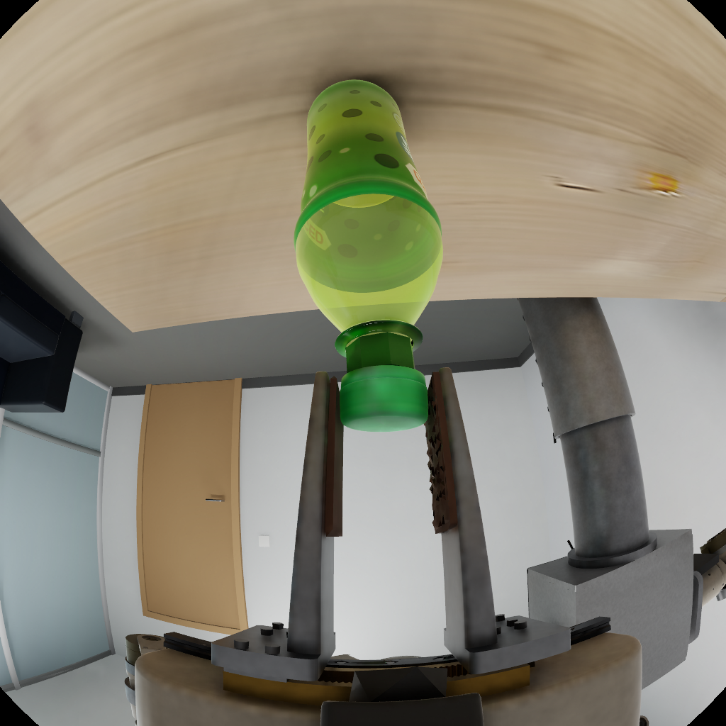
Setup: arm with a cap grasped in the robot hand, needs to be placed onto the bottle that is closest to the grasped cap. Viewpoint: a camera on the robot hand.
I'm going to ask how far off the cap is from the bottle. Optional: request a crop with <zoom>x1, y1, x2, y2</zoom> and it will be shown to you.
<zoom>310, 320, 450, 460</zoom>
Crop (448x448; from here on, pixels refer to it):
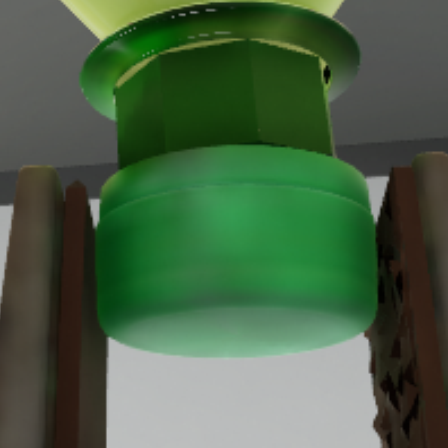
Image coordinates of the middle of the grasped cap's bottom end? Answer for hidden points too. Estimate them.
(234, 196)
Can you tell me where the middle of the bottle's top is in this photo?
(232, 185)
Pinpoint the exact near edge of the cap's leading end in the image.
(229, 145)
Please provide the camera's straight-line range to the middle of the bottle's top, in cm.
11.7 cm
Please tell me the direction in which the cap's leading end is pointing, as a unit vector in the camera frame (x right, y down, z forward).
[-0.01, -0.92, 0.39]
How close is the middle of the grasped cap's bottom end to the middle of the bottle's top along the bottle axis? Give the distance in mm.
1.4 mm
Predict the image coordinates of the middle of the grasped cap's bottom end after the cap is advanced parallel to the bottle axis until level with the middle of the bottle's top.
(233, 184)
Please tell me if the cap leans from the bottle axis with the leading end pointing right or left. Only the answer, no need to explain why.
right
